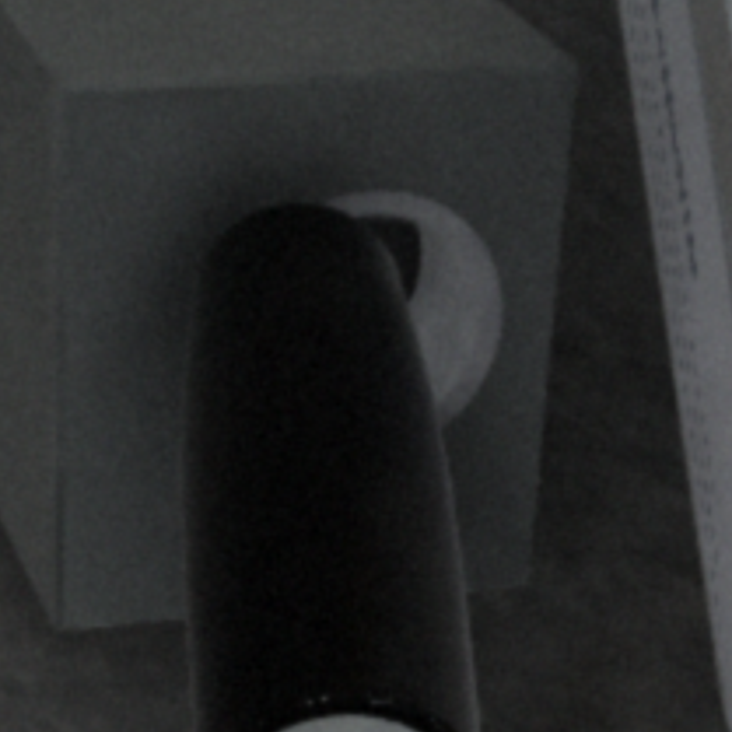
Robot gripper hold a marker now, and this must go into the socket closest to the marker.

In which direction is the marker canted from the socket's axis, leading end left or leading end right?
Right

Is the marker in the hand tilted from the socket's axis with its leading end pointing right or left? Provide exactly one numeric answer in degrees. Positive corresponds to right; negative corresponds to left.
14.5

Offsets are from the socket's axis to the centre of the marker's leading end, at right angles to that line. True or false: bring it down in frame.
True

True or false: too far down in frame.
False

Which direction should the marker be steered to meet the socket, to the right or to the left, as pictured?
It should be steered to the right.

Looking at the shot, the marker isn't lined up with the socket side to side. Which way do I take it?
Right

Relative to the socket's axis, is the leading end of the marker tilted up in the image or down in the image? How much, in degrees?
Up, 7.3 degrees
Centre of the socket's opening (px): [366, 330]
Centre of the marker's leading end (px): [296, 285]
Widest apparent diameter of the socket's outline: 241 px
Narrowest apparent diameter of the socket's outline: 210 px
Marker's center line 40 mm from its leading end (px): [331, 665]
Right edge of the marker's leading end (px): [399, 285]
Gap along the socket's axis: 3 mm
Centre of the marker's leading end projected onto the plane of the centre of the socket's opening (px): [281, 266]
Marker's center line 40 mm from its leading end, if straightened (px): [520, 563]
